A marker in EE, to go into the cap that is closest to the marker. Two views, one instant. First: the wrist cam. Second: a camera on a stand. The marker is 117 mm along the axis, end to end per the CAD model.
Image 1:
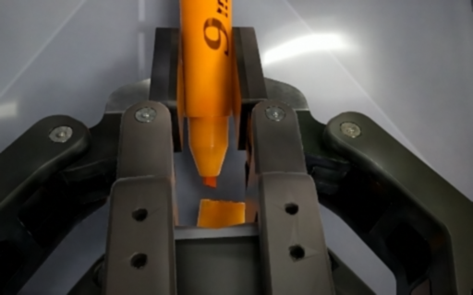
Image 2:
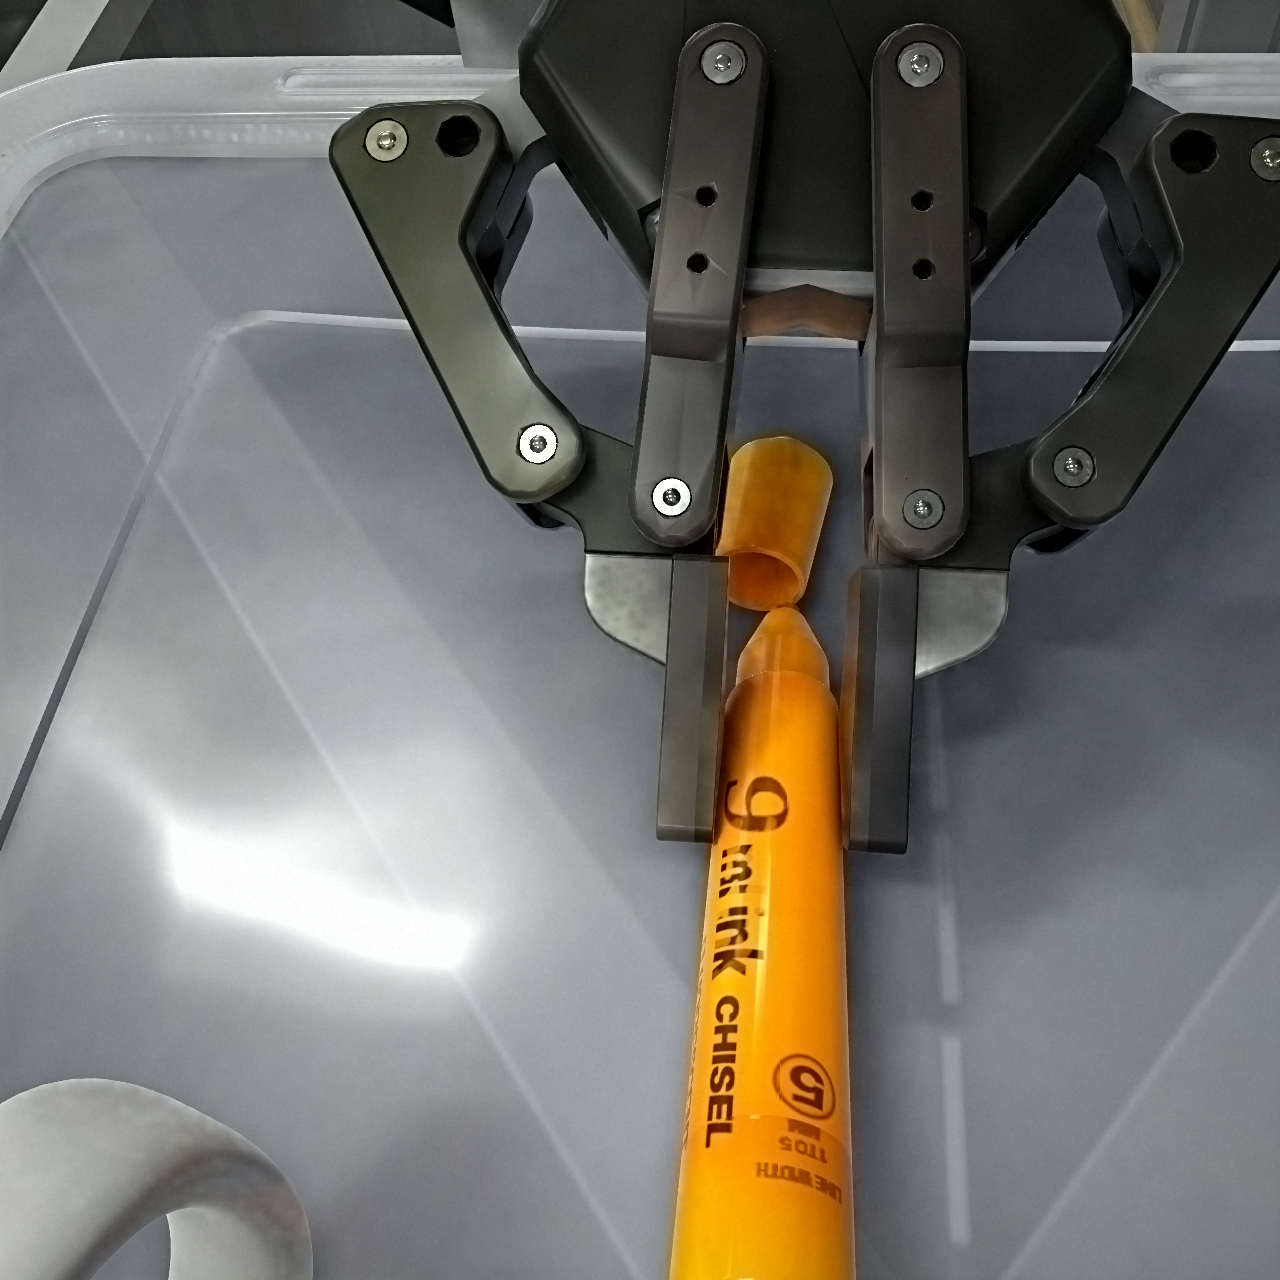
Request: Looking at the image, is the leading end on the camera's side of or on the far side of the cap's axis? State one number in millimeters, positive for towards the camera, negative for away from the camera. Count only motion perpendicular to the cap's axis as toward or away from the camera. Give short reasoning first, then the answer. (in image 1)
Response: Image 1: leading end at (210, 188), cap at (223, 201)
Image 2: leading end at (782, 606), cap at (757, 580)
Let g be the gap along the axis, d the offset away from image 1's camera, and s the offset to the right in image 1
s ≈ -4.8 mm
In image 1 it looks 4.2 mm out along the axis: 1.0 g + 0.03 d = 4.2
In image 2 it looks 3.3 mm out along the axis: 0.76 g + 0.64 d + 0.04 s = 3.3
Solving: g = 4.2 mm, d = 0.5 mm
Answer: -0.5

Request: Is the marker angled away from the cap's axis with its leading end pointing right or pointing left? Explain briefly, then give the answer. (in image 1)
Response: Leading end at (210, 188)
50 mm back along its center line: (207, 47)
If it were straight, that would be at (223, 56)
The difference has a component of 15.0 px left
At about 2.76 px/mm, that's 15.0 / 2.76 = 5.4 mm
Its rear end leans asin(5.4 / 50) = 6° that way, so its leading end points right
Answer: Right

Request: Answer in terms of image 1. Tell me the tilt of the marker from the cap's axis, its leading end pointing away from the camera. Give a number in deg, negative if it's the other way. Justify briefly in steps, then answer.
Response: If it were straight, the marker would be seen about 90° from end-on
It's seen about 77° from end-on
Its rear end leans 90 - 77 = 13° towards the camera, so its leading end points away from the camera
Answer: 13

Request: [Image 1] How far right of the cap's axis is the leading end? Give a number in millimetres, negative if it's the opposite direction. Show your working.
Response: Leading end at (210, 188), cap at (223, 201)
Gap along the axis ≈ 4.2 mm
Pushed straight in, it lands at (209, 200)
Its miss has a component of 13.3 px left
Scale that way ≈ 2.78 px/mm
Offset = 13.3 / 2.78 = 4.8 mm
Answer: -4.8

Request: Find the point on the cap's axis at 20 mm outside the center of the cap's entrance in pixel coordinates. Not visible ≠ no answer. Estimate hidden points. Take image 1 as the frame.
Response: (227, 146)

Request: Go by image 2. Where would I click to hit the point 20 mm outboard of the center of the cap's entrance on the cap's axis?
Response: (736, 676)

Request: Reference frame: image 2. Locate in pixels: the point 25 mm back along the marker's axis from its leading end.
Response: (778, 709)

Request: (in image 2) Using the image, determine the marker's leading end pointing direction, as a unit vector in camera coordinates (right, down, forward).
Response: [0.10, -0.63, 0.77]

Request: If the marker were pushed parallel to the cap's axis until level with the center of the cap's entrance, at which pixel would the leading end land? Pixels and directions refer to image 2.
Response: (786, 587)
